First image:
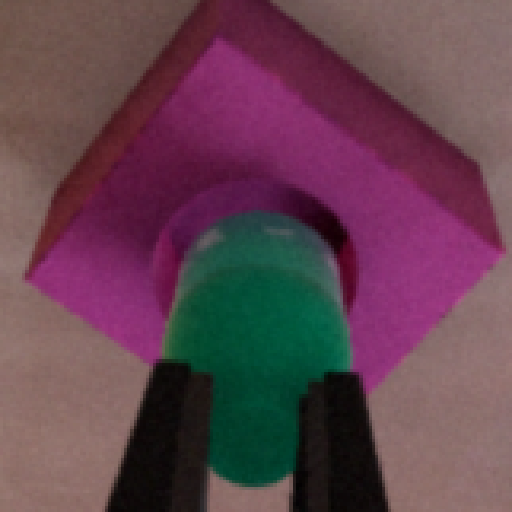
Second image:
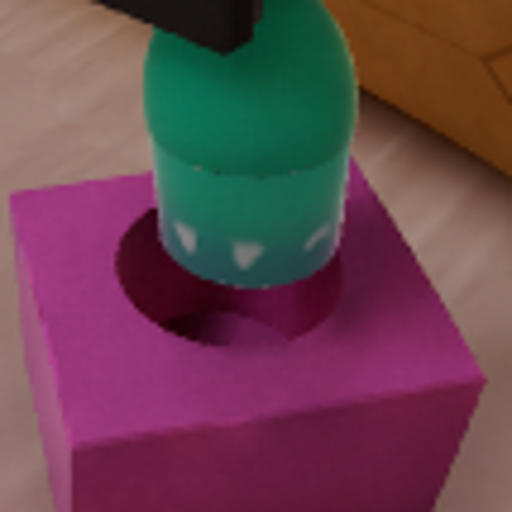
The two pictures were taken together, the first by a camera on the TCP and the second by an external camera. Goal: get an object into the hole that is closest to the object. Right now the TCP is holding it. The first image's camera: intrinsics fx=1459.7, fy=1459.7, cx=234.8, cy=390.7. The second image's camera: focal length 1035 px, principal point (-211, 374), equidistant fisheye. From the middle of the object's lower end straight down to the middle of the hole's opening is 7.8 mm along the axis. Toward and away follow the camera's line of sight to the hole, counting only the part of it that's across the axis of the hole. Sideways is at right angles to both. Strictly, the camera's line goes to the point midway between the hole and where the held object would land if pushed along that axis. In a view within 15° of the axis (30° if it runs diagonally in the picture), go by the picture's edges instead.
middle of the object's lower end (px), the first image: (259, 280)
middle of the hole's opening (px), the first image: (254, 276)
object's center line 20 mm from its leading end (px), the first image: (256, 355)
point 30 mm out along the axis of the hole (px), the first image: (250, 373)
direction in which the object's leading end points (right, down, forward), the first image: [0.04, -0.57, 0.82]
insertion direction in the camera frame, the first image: [0.03, -0.50, 0.86]
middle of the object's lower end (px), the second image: (249, 232)
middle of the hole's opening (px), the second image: (230, 264)
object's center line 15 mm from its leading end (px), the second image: (250, 133)
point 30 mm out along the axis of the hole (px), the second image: (242, 73)
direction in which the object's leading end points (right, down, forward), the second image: [0.26, 0.71, 0.66]
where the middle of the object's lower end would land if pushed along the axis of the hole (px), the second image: (245, 277)
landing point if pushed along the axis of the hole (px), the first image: (260, 257)
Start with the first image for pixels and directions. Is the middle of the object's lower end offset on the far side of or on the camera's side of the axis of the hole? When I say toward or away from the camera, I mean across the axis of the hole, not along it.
camera's side
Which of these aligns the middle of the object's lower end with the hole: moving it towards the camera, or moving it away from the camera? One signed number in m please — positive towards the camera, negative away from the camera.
-0.0031
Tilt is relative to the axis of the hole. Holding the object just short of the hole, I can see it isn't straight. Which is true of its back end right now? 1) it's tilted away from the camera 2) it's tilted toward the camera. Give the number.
1
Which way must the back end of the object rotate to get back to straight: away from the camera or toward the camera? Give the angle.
Toward the camera, 4°
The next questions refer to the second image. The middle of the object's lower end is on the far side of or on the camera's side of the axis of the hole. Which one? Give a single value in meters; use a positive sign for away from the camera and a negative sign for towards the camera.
-0.0023
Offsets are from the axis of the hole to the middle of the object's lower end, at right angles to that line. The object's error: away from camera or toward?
Toward the camera.
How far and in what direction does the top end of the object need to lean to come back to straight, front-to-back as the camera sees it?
2° toward the camera
